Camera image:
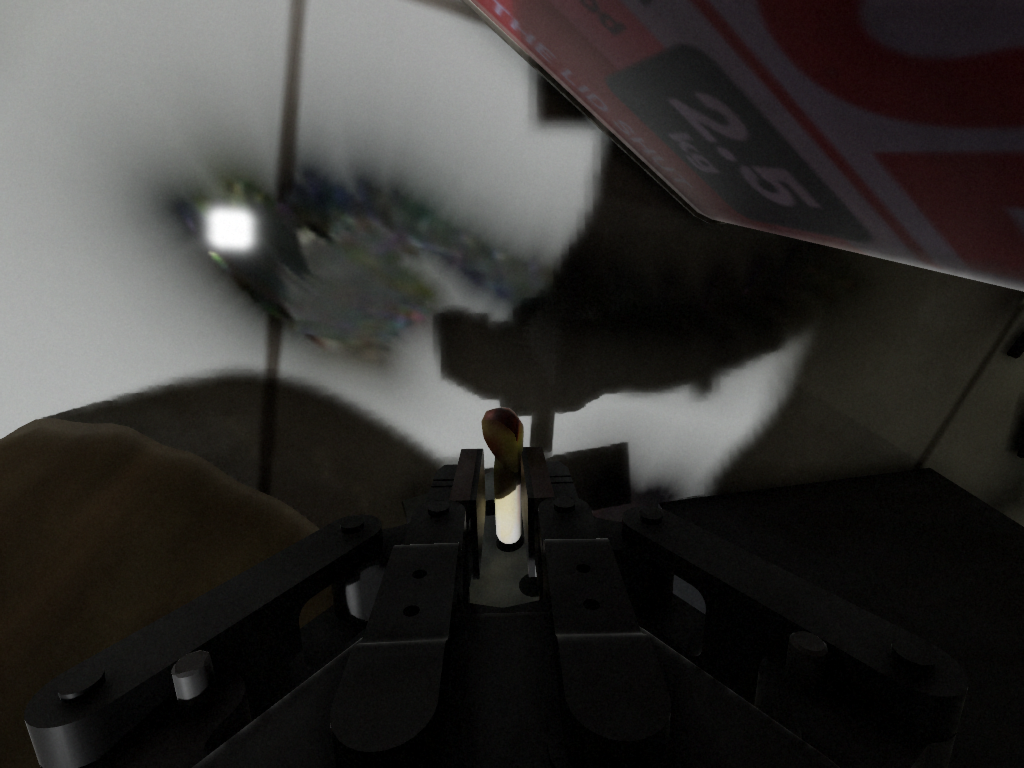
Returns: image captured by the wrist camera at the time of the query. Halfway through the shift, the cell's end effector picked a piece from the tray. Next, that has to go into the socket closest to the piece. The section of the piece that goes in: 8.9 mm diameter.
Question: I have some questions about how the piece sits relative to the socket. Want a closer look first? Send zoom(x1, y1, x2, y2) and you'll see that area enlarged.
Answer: zoom(440, 420, 570, 550)
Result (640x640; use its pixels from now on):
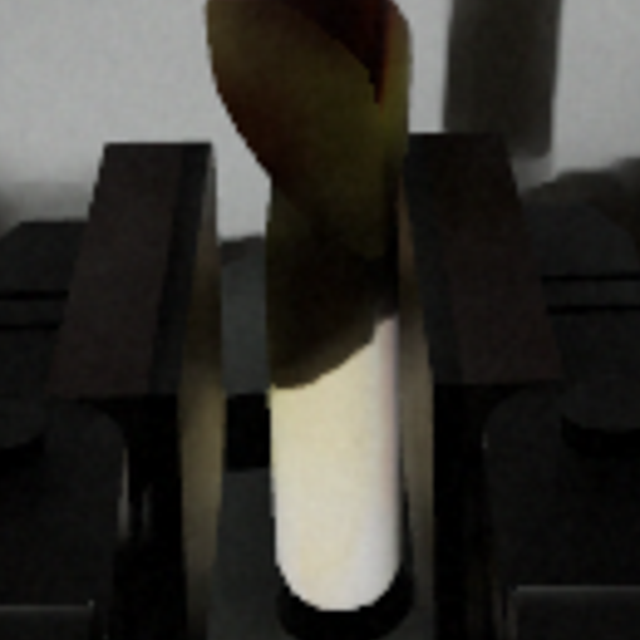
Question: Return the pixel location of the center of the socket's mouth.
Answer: [345, 599]
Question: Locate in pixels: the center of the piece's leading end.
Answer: [340, 568]
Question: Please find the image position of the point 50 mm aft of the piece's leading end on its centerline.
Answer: [323, 29]
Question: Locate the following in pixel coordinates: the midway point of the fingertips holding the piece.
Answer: [309, 326]
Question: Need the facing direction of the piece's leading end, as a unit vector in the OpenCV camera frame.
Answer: [0.02, 0.82, 0.58]
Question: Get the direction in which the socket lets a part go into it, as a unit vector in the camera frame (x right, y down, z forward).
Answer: [0.13, 0.90, 0.41]
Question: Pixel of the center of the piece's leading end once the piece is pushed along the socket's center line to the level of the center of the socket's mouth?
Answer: [344, 593]
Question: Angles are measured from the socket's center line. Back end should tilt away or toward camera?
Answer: away
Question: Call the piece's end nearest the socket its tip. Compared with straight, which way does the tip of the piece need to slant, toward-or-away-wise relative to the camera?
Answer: Toward the camera
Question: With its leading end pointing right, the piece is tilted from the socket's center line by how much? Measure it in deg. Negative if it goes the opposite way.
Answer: -5
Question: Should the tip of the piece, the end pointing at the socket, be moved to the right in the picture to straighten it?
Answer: Yes
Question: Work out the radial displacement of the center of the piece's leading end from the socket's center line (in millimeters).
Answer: 1 mm
